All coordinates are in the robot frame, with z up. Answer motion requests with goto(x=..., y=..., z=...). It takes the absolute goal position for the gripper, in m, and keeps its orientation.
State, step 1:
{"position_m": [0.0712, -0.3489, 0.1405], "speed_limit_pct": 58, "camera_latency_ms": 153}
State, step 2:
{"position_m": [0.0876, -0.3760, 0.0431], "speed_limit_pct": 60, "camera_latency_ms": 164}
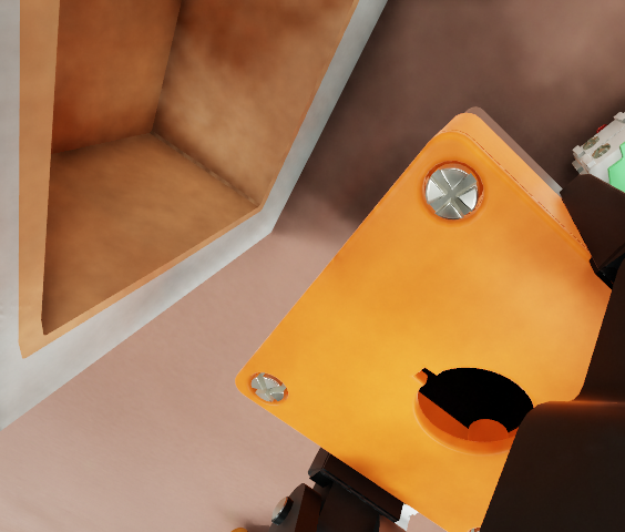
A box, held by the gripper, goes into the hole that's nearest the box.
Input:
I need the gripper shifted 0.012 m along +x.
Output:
goto(x=0.0996, y=-0.3760, z=0.0431)
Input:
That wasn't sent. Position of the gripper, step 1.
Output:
[0.0712, -0.3489, 0.1405]
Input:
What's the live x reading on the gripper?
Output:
0.0876
